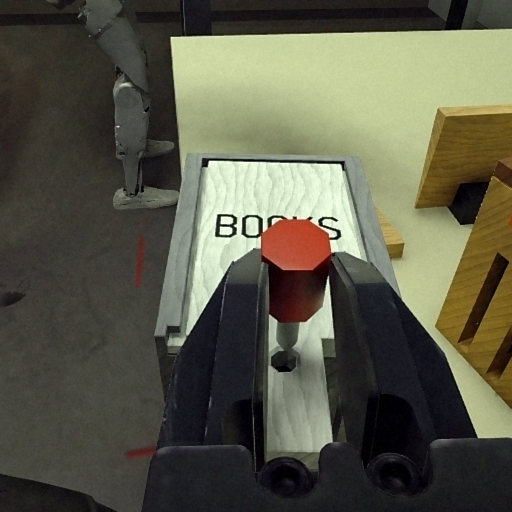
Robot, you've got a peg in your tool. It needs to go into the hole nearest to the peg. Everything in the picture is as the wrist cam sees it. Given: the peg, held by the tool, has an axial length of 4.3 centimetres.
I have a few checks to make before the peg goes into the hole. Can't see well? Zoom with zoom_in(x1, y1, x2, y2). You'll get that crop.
zoom_in(230, 260, 380, 410)
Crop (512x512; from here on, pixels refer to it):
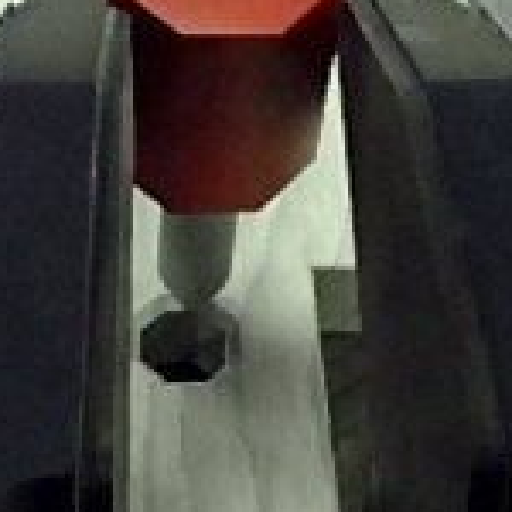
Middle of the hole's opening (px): (184, 338)
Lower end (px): (191, 292)
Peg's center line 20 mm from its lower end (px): (204, 151)
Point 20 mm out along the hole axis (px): (202, 170)
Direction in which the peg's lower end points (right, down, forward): [-0.01, 0.65, 0.76]
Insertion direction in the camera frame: [-0.03, 0.75, 0.66]
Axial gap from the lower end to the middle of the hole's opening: 1.8 mm
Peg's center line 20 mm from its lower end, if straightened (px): (209, 121)
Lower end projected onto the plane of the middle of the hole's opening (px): (190, 306)

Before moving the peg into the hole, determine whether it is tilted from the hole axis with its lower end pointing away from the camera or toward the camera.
Away

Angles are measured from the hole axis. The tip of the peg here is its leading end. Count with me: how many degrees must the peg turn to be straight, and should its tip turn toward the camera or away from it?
8.5 degrees, toward the camera.

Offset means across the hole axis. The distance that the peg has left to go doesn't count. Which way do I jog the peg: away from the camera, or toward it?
toward

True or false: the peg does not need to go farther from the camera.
True
